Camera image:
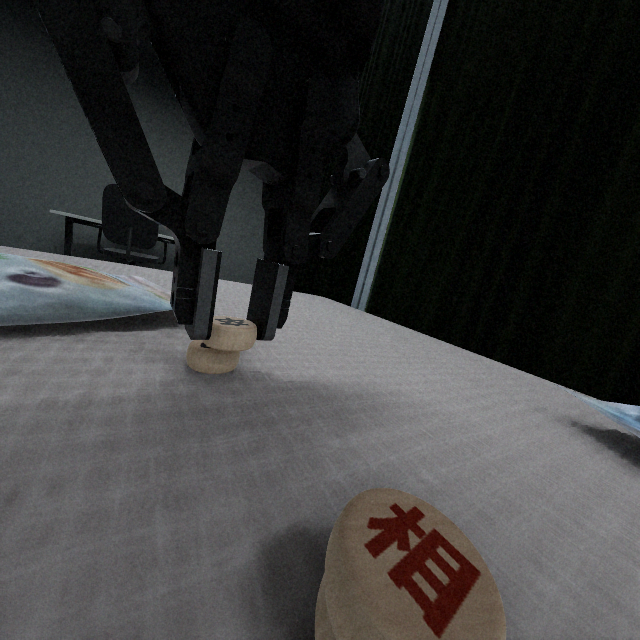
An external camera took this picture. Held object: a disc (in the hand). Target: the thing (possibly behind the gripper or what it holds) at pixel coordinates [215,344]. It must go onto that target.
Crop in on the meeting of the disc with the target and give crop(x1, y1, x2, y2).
crop(170, 280, 320, 430)
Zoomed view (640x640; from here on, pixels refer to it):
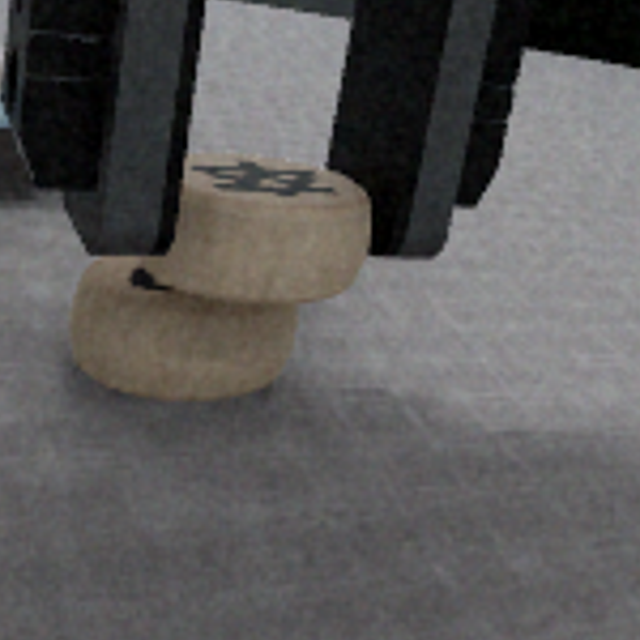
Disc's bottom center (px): (249, 270)
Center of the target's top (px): (194, 275)
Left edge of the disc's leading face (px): (135, 258)
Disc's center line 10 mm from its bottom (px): (262, 184)
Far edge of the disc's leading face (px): (252, 239)

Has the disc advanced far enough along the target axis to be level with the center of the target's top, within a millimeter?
No
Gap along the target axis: 3.9 mm
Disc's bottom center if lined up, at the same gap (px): (199, 243)
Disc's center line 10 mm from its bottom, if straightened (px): (263, 185)
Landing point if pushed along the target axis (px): (243, 303)

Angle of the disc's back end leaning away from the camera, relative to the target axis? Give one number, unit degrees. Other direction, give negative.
0.6

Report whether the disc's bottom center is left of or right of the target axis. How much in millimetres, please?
Right, 5.7 mm

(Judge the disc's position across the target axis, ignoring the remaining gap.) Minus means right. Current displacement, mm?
-5.7 mm

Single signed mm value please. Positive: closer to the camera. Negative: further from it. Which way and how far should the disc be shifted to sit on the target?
-7.2

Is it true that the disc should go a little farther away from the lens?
Yes

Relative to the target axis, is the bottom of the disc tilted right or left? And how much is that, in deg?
Right, 0.7 degrees

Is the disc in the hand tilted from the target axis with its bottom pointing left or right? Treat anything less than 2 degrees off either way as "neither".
neither
